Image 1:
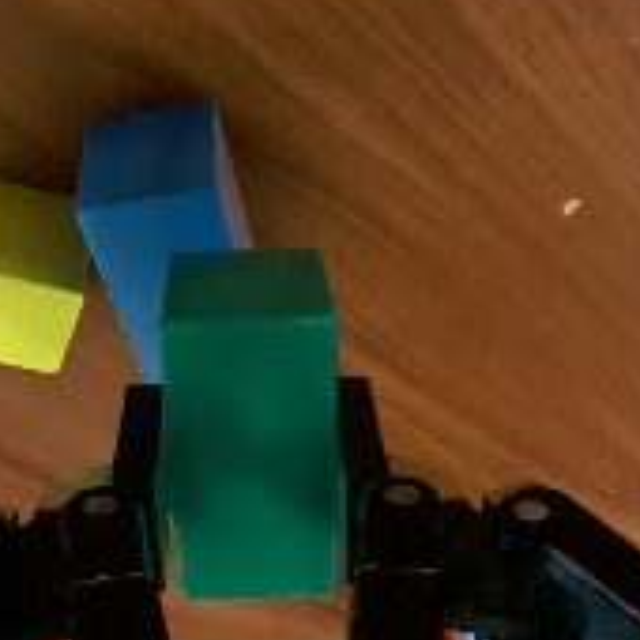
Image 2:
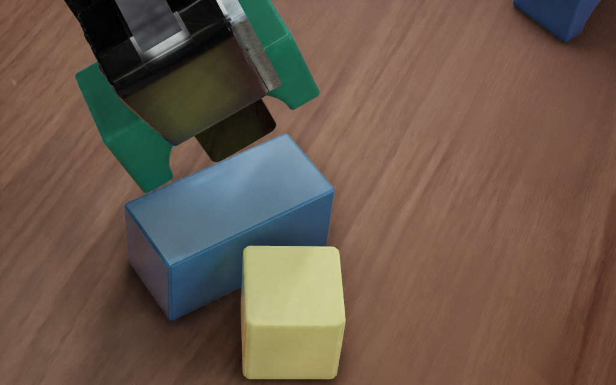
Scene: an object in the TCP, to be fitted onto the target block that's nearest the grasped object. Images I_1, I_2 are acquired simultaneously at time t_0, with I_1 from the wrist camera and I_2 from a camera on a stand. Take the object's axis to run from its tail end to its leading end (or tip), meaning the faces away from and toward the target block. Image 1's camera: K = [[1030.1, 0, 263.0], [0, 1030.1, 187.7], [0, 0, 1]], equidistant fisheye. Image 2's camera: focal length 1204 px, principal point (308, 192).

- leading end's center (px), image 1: (248, 388)
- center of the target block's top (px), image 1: (179, 301)
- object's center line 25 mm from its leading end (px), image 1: (251, 458)
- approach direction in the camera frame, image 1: [-0.04, -0.66, 0.75]
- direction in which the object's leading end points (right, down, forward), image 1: [-0.03, -0.32, 0.95]
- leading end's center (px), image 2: (216, 112)
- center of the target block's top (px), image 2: (230, 196)
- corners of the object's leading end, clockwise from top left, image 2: (114, 128), (283, 32), (322, 95), (145, 196)
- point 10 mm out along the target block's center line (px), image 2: (231, 175)
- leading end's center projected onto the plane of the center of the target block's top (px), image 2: (215, 164)
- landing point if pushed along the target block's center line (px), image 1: (245, 299)

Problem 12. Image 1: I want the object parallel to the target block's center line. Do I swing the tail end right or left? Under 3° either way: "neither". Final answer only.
neither

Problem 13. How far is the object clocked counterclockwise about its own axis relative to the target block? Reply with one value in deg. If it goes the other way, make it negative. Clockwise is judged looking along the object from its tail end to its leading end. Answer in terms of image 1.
-10

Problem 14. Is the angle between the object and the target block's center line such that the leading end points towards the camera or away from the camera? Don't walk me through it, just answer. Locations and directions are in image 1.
away

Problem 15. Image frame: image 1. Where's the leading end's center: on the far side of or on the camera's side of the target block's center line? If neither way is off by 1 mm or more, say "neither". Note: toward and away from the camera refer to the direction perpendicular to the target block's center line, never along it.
neither

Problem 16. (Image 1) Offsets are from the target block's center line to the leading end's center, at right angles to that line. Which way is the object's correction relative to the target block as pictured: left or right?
Left

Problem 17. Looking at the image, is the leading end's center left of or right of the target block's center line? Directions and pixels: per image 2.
left

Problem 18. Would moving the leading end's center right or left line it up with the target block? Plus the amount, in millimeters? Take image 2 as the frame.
right, 5.3 mm
